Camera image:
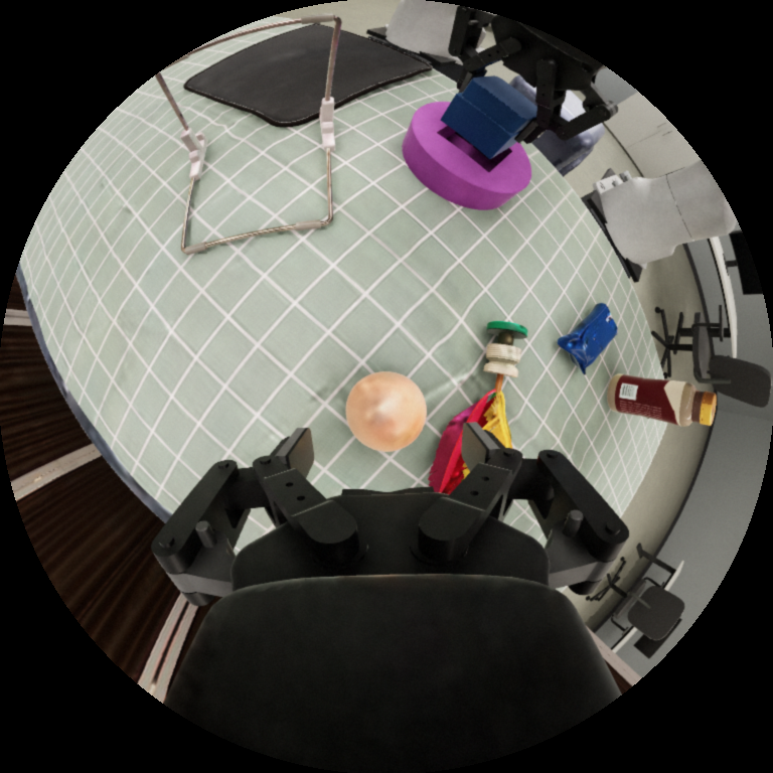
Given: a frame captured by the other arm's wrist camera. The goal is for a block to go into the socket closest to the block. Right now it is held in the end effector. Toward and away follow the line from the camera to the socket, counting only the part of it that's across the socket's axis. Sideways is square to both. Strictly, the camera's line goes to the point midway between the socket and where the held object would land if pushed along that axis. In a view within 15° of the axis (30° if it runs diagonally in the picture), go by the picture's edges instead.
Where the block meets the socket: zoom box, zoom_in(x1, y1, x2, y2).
zoom_in(370, 60, 550, 240)
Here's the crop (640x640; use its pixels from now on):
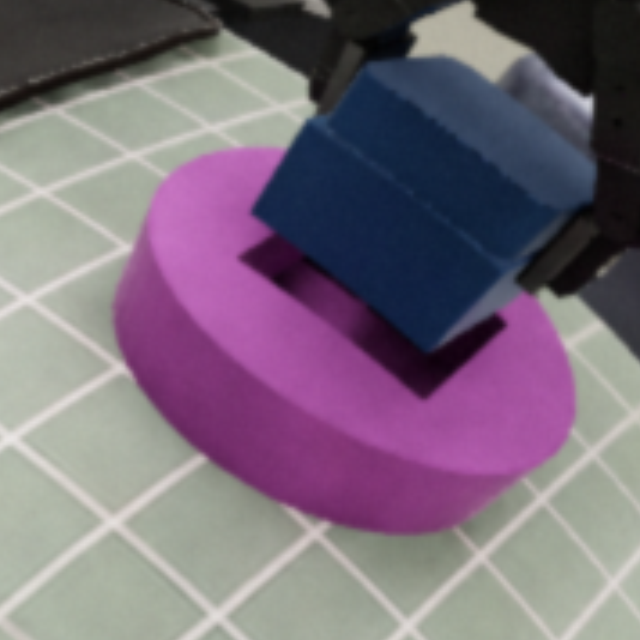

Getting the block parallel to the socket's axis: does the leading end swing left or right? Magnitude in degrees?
right, 0.5°

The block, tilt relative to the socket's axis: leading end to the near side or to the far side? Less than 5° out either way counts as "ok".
ok

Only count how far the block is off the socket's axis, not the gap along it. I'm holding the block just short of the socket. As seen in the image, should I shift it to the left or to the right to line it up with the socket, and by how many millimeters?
To the right, 4.3 mm

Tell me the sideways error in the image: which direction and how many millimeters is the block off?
Left, 4.3 mm

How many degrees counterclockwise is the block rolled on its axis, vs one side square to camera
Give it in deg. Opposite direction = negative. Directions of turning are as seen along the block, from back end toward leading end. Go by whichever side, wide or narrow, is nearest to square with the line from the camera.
-12.8

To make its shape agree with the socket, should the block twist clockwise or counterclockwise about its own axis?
counterclockwise
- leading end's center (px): (389, 255)
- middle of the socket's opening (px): (382, 287)
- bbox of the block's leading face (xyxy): [247, 175, 511, 354]
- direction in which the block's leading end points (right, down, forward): [-0.24, -0.05, 0.97]
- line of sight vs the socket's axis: 55.3°
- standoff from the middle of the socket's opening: 12.3 mm
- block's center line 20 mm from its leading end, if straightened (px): (422, 214)
